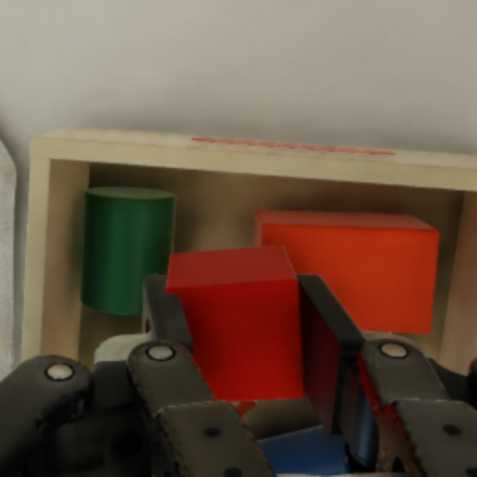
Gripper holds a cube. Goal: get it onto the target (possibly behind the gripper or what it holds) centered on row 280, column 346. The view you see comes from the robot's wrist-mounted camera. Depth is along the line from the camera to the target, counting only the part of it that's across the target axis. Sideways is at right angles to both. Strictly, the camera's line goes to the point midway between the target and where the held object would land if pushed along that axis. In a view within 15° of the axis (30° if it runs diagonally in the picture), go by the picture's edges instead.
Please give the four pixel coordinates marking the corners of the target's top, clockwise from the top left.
(262, 224), (441, 231), (431, 335), (257, 327)
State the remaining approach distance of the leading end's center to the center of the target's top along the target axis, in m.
0.010 m
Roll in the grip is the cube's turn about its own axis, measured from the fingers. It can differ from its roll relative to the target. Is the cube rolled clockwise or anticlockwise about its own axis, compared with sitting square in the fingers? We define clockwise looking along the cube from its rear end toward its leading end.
Anticlockwise
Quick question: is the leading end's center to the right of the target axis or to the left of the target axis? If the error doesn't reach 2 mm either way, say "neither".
Left
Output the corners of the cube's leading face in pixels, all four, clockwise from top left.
(169, 252), (283, 243), (290, 346), (180, 352)
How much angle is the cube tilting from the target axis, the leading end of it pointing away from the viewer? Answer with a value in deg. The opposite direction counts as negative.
-4
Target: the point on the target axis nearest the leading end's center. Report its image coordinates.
(354, 289)
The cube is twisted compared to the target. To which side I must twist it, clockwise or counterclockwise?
Clockwise
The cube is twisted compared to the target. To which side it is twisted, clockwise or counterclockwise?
Counterclockwise
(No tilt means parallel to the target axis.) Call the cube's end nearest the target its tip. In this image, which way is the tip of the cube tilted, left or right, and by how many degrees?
Right, 2 degrees
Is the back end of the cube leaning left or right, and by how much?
Left, 2°
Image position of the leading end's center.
(230, 299)
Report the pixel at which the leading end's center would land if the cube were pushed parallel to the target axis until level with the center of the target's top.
(229, 290)
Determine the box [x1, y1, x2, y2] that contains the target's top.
[257, 224, 441, 335]
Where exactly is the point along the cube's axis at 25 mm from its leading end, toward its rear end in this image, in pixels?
(234, 337)
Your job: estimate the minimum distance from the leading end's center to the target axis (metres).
0.032 m
